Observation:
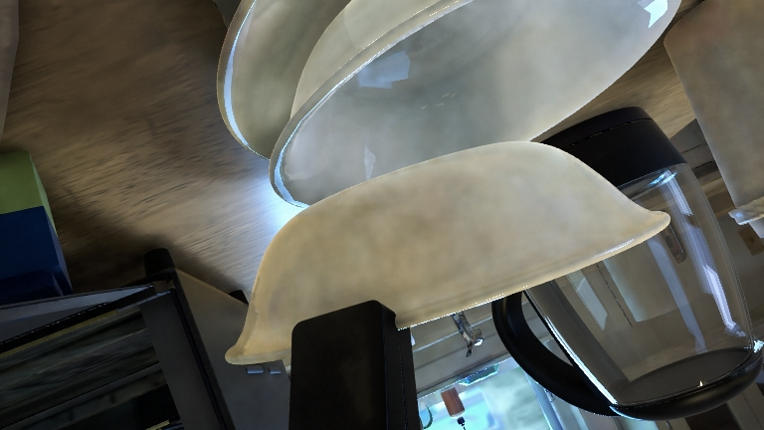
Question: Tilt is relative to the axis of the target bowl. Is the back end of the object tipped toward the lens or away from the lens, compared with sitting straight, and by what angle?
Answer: Away from the lens, 9°
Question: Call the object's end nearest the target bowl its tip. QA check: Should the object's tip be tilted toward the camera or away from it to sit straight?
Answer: The tip should be tilted 9° away from the camera.
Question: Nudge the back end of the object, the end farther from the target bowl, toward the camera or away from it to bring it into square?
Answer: Toward the camera
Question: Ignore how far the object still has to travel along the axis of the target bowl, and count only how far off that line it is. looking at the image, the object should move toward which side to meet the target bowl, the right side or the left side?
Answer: the right side
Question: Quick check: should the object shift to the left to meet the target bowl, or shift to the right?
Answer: It should shift to the right.
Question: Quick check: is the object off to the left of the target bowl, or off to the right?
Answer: It's off to the left.
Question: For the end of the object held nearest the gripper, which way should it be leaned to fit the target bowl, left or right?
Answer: right
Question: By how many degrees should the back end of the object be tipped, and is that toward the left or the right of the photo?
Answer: 7°, toward the right.
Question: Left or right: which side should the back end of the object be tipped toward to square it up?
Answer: Right
